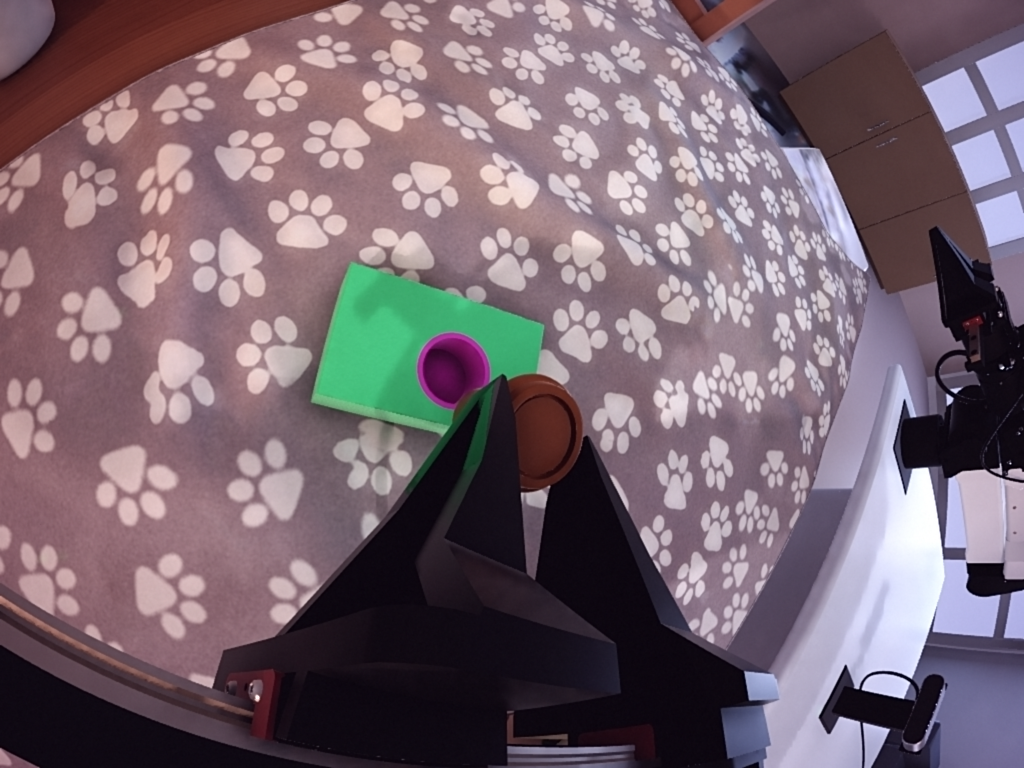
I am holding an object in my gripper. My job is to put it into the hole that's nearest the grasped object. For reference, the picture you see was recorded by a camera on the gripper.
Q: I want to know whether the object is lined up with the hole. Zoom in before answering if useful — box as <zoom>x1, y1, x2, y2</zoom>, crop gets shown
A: <zoom>280, 250, 580, 550</zoom>
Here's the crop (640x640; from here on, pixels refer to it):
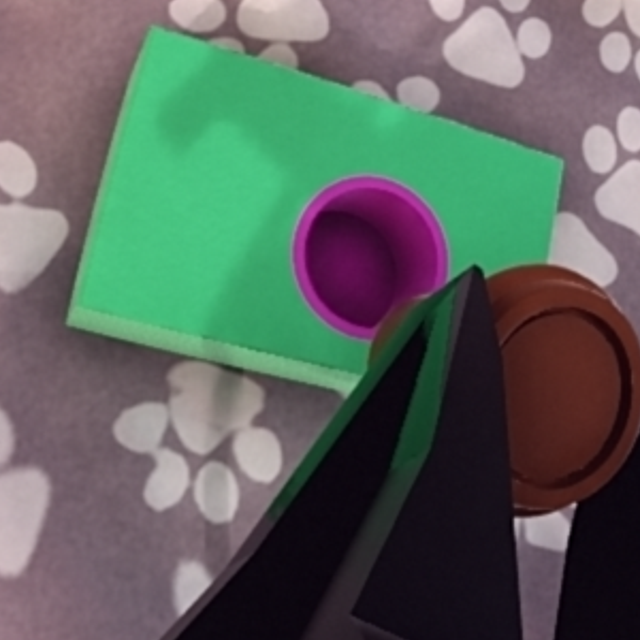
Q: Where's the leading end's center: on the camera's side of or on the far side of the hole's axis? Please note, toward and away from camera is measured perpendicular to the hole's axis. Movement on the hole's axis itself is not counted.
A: camera's side
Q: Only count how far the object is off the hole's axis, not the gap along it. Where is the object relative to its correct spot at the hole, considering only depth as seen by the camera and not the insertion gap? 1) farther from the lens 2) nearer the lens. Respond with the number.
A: 2
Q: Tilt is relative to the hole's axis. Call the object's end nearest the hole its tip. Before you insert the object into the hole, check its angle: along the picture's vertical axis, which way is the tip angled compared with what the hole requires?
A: Up
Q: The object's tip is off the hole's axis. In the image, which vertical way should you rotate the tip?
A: Down
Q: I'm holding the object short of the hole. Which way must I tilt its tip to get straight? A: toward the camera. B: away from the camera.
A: B
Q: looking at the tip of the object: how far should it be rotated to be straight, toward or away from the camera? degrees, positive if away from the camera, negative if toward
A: +2°
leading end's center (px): (426, 363)
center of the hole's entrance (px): (372, 257)
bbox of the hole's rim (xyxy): [304, 187, 437, 328]
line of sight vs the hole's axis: 23°
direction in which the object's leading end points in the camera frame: [-0.54, -0.06, 0.84]
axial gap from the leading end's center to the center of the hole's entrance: 30.1 mm
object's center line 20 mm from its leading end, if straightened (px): (490, 352)
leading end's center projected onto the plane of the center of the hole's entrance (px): (355, 375)
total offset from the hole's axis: 20.5 mm
